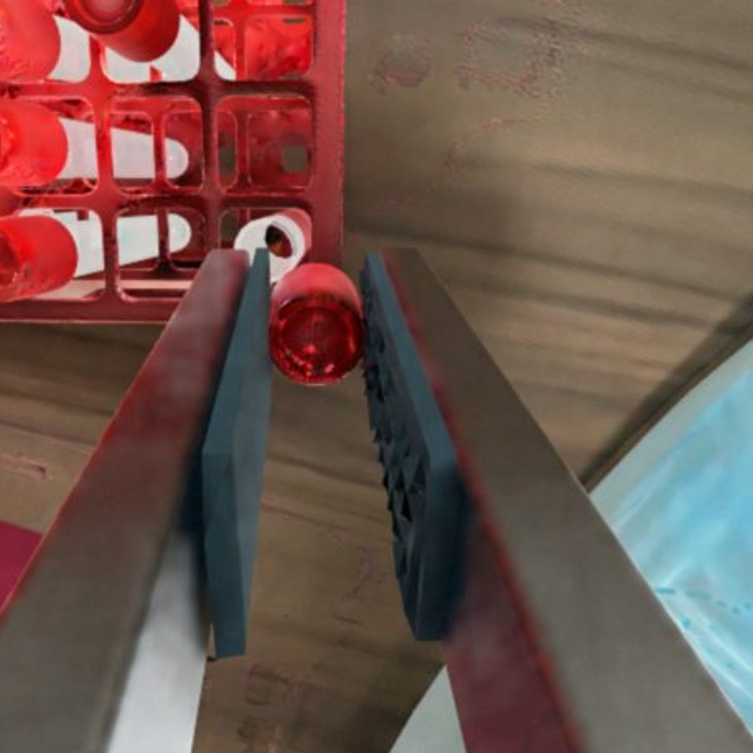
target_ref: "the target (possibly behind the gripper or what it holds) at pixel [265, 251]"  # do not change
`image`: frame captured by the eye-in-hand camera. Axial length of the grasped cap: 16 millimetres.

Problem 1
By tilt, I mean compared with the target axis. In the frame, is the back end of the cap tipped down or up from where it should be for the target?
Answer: down
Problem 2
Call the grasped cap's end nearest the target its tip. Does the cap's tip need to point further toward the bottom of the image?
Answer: Yes
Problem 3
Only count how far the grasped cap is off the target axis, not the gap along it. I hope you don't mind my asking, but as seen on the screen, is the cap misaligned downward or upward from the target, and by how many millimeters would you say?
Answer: Downward, 8.1 mm
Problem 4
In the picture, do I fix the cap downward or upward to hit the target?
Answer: Fix it upward in the picture.
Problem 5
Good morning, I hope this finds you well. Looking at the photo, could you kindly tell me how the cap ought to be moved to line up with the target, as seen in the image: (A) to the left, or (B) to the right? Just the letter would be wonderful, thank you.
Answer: A
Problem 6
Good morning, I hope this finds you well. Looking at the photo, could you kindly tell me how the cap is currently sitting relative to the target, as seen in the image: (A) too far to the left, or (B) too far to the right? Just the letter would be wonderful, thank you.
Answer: B
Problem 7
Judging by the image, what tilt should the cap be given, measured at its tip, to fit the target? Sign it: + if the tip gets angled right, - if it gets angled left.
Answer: 4°
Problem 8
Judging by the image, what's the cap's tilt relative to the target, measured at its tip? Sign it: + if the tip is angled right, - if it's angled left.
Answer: -4°
